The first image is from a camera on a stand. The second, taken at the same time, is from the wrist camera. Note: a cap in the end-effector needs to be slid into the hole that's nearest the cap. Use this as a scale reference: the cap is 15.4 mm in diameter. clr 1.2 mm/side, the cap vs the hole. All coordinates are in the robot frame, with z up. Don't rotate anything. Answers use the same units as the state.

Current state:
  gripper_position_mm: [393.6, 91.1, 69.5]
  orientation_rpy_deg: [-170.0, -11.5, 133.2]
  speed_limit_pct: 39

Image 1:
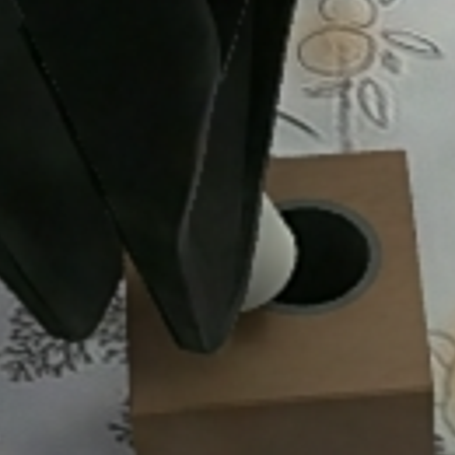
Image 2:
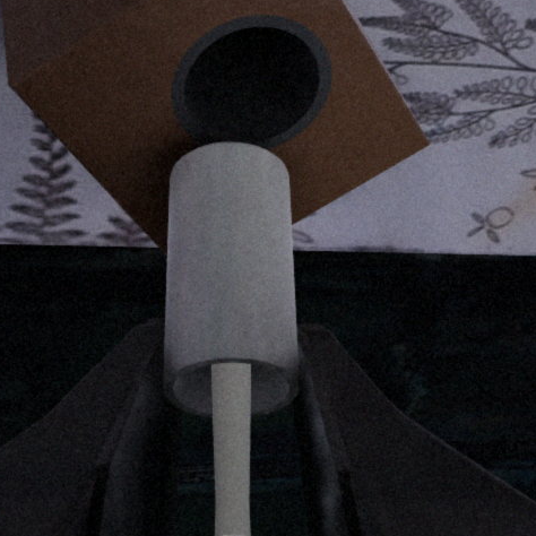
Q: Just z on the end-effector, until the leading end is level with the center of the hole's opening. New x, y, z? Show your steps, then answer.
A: Now at [393.6, 91.1, 69.5]
Move by [0.0, 0.0, -5.9]
x: 393.6 + 0.0 = 393.6
y: 91.1 + 0.0 = 91.1
z: 69.5 - 5.9 = 63.6
Final answer: [393.6, 91.1, 63.6]
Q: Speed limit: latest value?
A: 39%
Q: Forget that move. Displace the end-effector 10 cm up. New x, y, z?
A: [393.6, 91.1, 169.5]
